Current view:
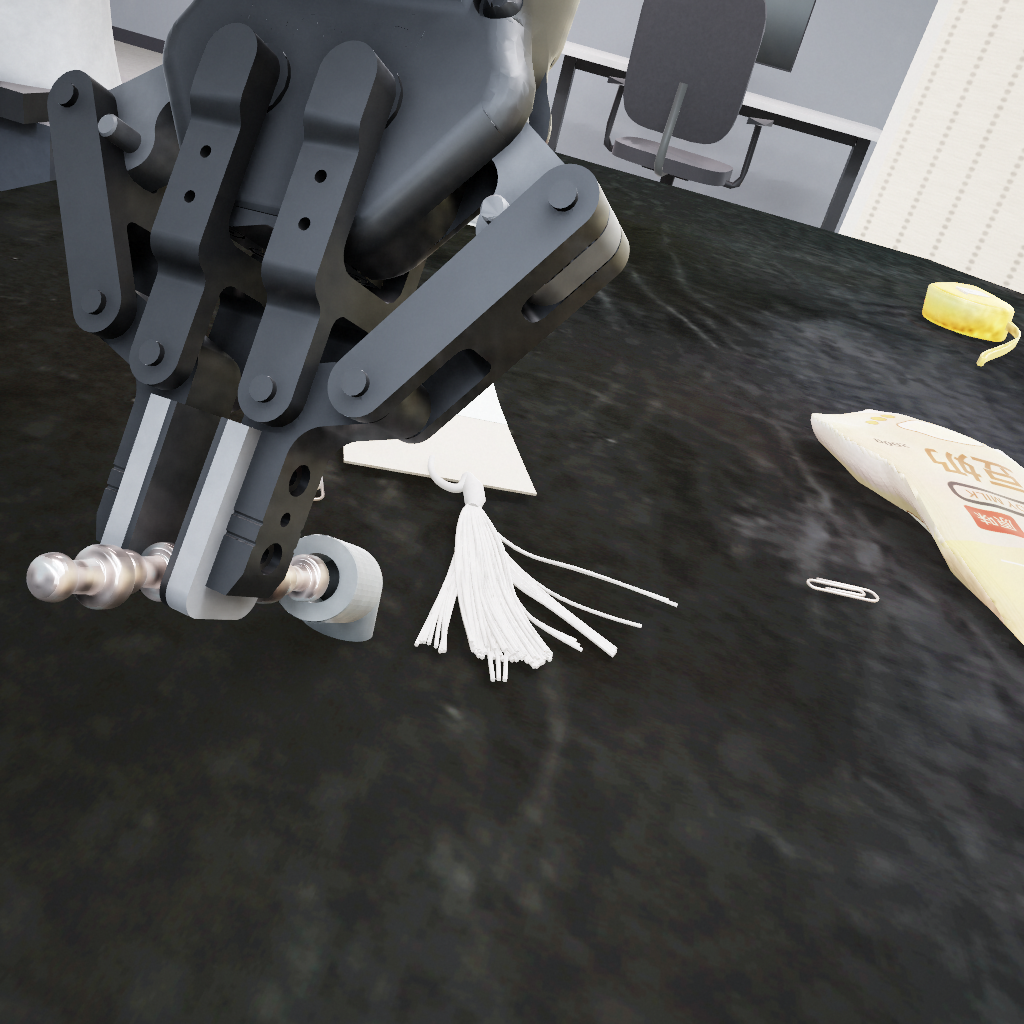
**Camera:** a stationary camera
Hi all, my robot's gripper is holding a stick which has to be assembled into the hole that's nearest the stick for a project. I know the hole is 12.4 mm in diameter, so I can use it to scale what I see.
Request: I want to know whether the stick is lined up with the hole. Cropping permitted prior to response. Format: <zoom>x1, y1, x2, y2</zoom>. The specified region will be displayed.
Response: <zoom>250, 530, 350, 630</zoom>
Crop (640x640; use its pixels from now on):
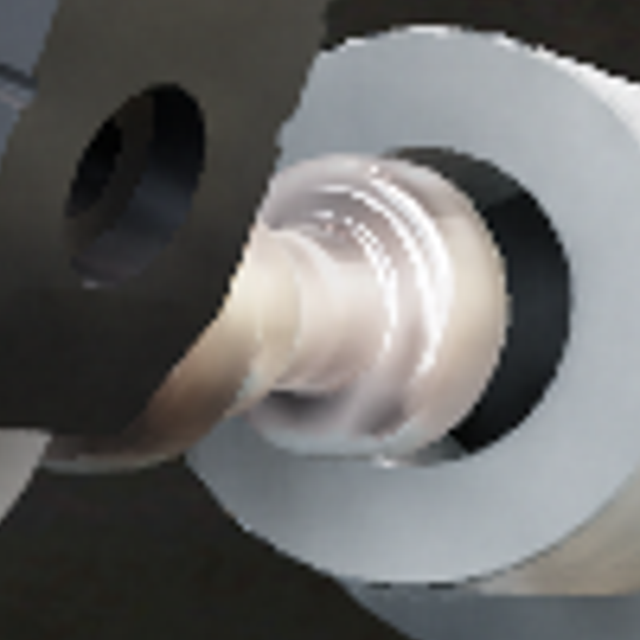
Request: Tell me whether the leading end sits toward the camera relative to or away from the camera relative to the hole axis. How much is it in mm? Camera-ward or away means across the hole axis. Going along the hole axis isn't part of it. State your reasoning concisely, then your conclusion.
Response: Leading end at (393, 307), hole at (417, 306)
Gap along the axis ≈ 2.4 mm
Pushed straight in, it lands at (410, 310)
Its miss has a component of 6.0 px away from the camera
Scale that way ≈ 25.04 px/mm
Offset = 6.0 / 25.04 = 0.2 mm
Answer: 0.2 mm away
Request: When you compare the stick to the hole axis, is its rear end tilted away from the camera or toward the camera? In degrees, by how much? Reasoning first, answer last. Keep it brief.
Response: Leading end at (393, 307)
10 mm back along its center line: (244, 309)
If it were straight, that would be at (313, 292)
The difference has a component of 67.3 px away from the camera
At about 26.34 px/mm, that's 67.3 / 26.34 = 2.6 mm
Its rear end leans asin(2.6 / 10) = 15° that way, so its leading end points toward the camera
Answer: 15 degrees away
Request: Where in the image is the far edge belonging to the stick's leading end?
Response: (267, 278)
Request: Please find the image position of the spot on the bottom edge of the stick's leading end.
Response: (370, 455)
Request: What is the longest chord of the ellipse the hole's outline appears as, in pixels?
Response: 323
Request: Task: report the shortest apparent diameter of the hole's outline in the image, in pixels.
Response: 306
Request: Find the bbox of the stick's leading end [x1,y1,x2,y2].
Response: [265, 157, 523, 457]
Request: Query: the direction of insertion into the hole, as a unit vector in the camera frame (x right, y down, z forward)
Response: [0.08, 0.13, 0.99]
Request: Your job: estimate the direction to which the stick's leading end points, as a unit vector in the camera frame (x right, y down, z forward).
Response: [0.35, 0.06, 0.94]
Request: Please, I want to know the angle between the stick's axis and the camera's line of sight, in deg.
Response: 32
